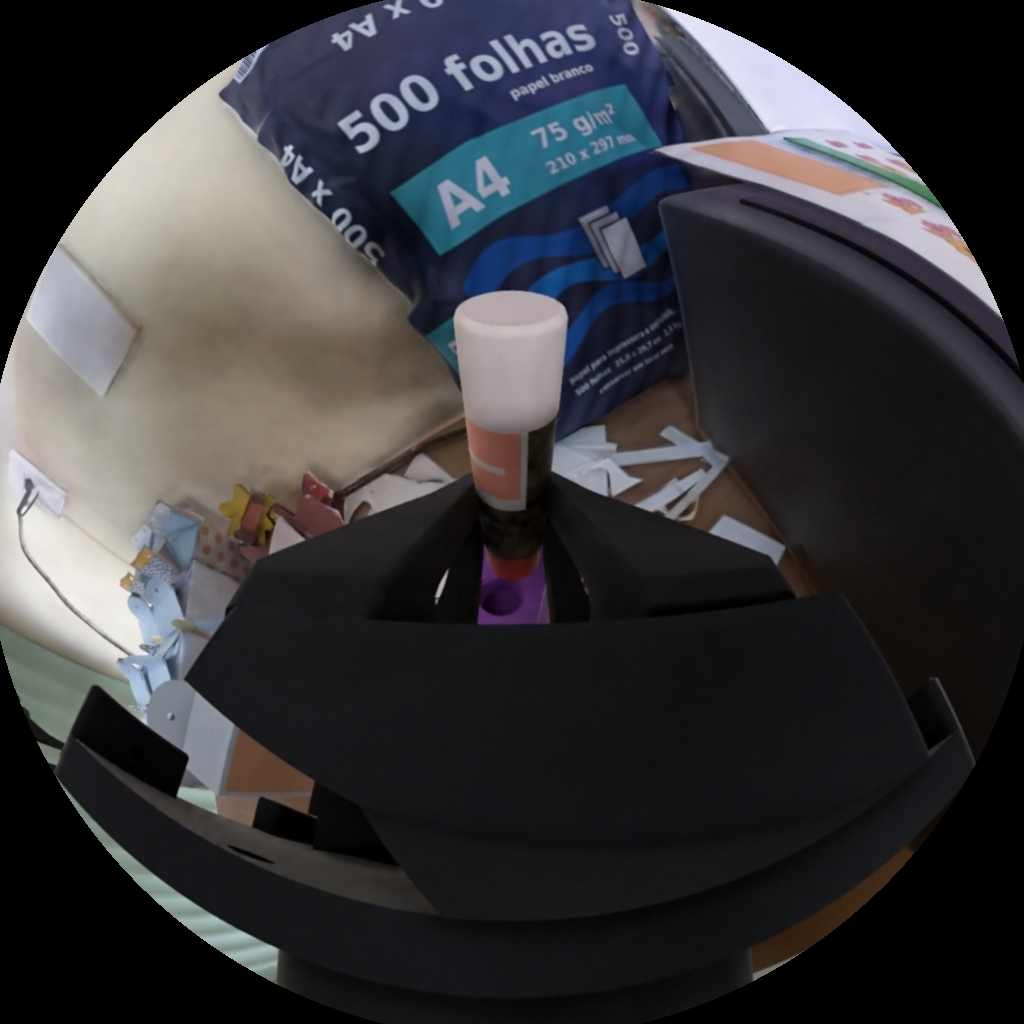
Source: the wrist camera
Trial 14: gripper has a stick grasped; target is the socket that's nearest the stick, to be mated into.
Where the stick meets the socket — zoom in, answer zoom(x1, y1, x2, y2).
zoom(370, 400, 680, 710)
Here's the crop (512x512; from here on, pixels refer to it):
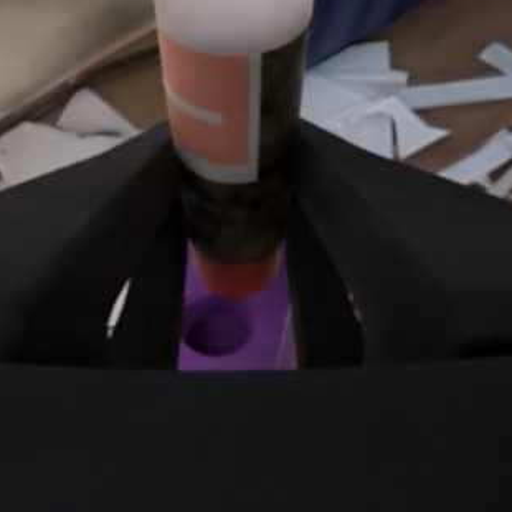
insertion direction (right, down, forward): [0.02, 0.53, 0.85]
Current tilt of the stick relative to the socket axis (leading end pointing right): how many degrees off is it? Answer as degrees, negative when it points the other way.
-0.8
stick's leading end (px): x=236, y=261
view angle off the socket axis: 19.2°
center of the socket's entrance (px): x=215, y=319
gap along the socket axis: 28 mm
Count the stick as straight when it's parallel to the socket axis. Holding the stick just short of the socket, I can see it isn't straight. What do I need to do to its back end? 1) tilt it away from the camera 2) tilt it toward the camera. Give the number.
2
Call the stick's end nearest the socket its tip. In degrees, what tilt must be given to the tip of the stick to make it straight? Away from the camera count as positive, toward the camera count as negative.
+3.8°
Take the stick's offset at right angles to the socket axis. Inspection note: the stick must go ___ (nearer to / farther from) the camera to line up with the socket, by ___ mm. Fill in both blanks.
Nearer to, 2 mm
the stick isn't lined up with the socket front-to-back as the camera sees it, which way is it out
back, away from the camera
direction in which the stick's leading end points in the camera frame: [0.01, 0.58, 0.81]
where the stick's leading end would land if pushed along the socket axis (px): x=238, y=310
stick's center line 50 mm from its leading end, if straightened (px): x=231, y=96
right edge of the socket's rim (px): x=254, y=315
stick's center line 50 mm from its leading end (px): x=234, y=77
